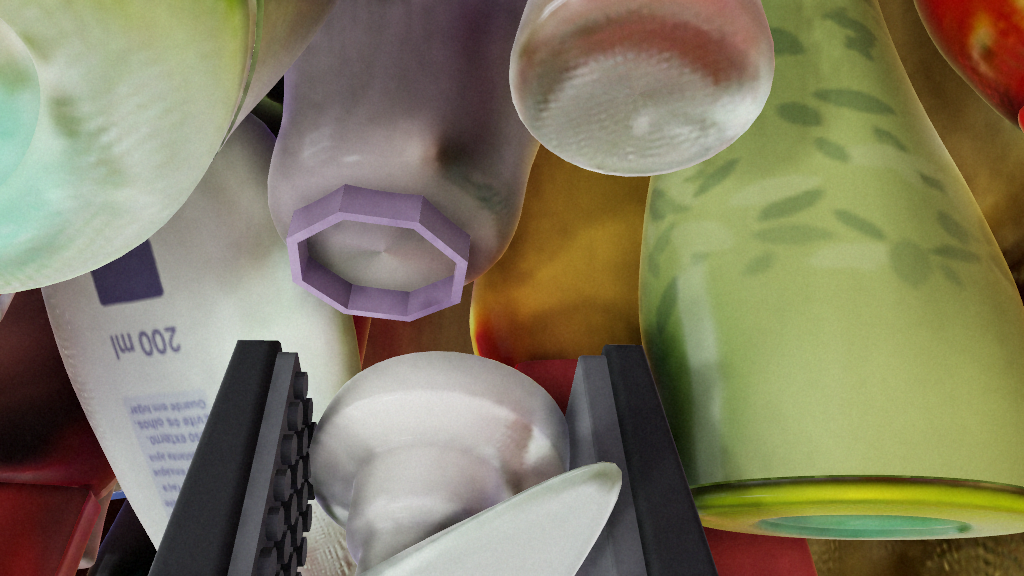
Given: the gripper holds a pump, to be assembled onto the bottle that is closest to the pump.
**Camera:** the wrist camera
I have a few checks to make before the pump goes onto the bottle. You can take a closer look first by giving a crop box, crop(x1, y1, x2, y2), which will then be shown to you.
crop(140, 36, 680, 576)
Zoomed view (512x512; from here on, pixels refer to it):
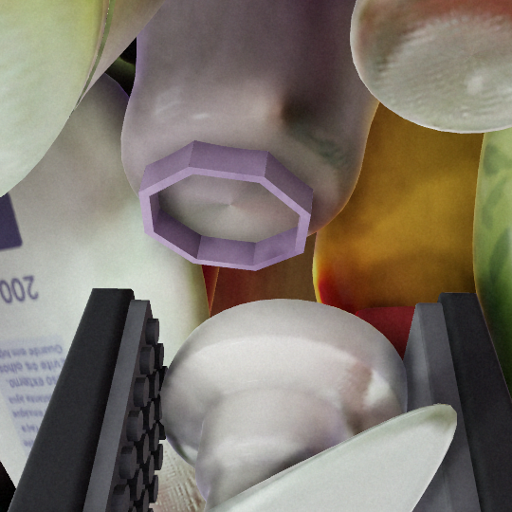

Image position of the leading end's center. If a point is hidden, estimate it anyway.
(291, 382)

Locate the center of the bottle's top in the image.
(225, 223)

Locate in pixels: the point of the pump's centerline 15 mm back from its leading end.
(281, 479)

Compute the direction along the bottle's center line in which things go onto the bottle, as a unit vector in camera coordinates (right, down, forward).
[0.04, -0.82, 0.57]

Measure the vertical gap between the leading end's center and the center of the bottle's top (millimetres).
23.3 mm

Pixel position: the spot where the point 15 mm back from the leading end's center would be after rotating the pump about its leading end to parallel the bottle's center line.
(280, 498)

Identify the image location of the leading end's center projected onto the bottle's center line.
(198, 368)

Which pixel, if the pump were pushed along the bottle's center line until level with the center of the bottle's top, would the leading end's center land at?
(305, 239)

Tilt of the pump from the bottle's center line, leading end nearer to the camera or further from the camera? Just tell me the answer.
further

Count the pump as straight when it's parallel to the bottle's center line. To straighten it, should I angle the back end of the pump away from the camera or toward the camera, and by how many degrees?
Away from the camera, 20 degrees

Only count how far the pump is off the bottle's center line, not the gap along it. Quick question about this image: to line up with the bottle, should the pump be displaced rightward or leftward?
It should be displaced leftward.

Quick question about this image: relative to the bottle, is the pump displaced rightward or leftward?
It's displaced rightward.

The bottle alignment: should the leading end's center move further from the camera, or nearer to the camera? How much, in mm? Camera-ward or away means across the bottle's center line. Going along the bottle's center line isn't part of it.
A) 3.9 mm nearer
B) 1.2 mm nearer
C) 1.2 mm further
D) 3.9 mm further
B

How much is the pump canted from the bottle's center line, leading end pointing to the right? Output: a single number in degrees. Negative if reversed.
+2
